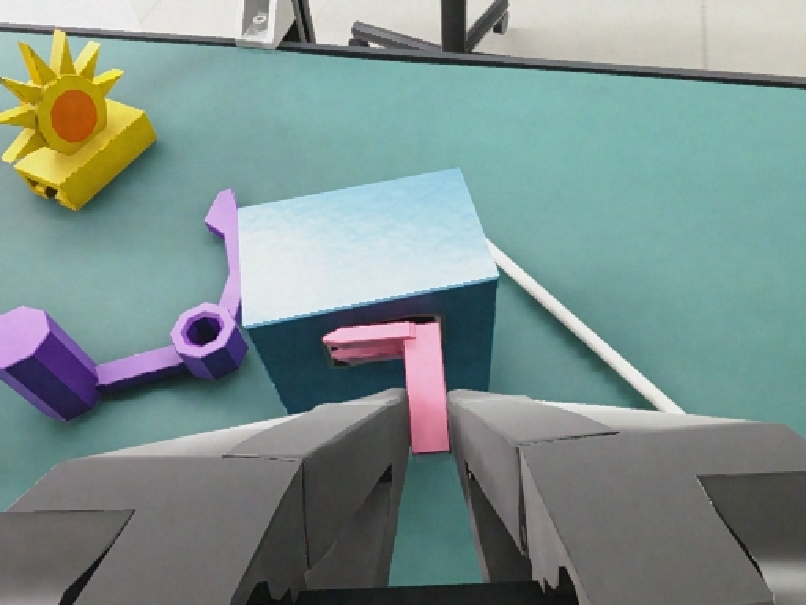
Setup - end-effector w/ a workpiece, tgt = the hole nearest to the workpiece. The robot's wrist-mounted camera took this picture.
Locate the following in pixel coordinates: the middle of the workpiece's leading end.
(383, 336)

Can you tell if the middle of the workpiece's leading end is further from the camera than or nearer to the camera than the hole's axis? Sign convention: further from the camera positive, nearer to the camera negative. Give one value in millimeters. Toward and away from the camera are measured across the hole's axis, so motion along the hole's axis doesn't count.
-8.5

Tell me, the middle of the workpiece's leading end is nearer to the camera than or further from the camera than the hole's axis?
nearer

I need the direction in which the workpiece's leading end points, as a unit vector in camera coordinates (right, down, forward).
[-0.06, -0.91, 0.41]

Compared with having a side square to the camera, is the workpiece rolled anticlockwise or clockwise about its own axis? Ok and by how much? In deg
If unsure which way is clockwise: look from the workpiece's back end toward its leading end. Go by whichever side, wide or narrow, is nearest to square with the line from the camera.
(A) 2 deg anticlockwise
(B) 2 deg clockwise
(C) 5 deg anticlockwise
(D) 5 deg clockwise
C

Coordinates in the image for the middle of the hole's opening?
(385, 341)

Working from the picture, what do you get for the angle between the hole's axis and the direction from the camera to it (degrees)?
57

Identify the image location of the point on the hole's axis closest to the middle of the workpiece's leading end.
(388, 355)

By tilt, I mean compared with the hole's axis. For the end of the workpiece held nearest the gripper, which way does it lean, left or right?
left

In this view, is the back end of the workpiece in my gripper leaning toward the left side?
Yes

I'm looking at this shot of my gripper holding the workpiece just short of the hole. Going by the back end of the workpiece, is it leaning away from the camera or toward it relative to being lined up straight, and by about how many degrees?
Away from the camera, 12°

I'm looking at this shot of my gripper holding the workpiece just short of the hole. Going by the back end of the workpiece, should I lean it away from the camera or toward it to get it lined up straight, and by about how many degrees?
Toward the camera, 12°

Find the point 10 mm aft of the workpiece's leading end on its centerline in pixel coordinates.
(385, 379)

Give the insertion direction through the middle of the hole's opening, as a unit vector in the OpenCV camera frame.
[-0.19, -0.79, 0.59]

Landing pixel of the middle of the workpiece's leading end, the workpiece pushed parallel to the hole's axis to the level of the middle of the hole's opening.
(380, 321)

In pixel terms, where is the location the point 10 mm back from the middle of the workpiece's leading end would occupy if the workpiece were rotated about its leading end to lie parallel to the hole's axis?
(391, 374)
